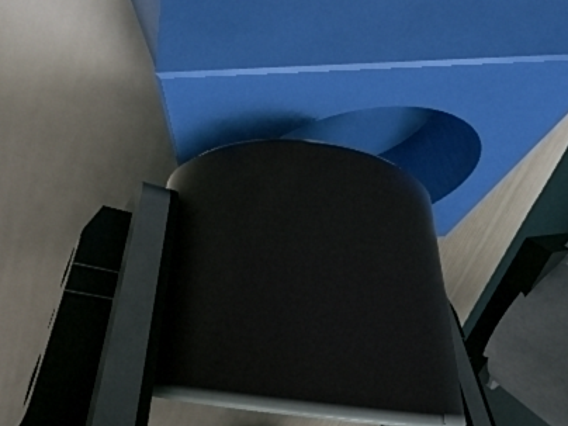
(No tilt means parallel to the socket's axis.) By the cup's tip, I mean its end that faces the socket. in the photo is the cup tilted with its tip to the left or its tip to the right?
right
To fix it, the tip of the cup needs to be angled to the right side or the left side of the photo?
It needs to be angled to the left side.
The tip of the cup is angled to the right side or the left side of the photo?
It is angled to the right side.
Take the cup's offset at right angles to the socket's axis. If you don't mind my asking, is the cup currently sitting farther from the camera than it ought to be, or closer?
closer
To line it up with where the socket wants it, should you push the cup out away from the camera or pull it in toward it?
Push out
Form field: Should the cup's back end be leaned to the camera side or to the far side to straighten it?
The back end should be leaned 2° to the camera side.
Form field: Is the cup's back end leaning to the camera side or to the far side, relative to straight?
The back end leans 2° to the far side.
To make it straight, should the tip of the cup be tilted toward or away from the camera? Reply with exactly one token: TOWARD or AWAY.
AWAY
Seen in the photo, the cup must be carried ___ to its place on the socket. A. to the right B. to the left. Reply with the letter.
A
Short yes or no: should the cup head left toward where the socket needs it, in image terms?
No
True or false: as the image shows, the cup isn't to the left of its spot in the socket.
False
